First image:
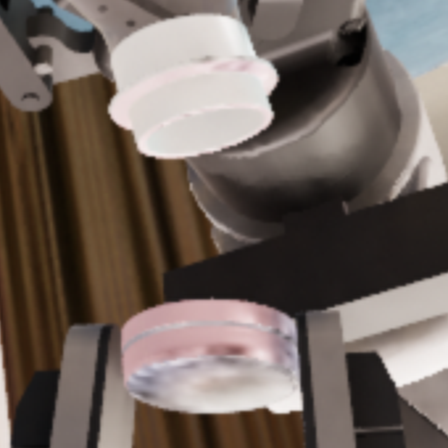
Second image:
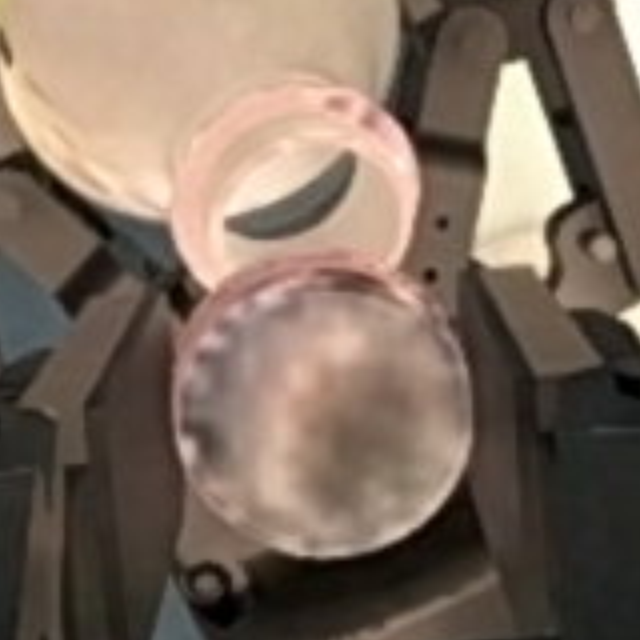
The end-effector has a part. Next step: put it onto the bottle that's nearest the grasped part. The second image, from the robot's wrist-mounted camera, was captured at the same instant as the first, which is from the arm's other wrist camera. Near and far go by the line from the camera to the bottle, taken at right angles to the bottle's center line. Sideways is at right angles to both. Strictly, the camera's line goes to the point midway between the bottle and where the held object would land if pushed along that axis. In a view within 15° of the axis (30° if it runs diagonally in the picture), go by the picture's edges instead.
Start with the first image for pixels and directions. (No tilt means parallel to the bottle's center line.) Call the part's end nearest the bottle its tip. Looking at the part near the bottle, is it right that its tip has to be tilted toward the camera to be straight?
Yes

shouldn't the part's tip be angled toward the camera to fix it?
yes

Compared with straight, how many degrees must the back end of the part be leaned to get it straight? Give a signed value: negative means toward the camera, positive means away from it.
+16°

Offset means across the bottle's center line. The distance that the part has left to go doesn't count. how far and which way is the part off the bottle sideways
7.0 mm left

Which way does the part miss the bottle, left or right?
left

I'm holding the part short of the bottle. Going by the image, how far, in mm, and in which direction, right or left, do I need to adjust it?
7.0 mm, right

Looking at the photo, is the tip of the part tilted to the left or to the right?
To the right.

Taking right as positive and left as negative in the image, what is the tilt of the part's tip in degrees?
12°
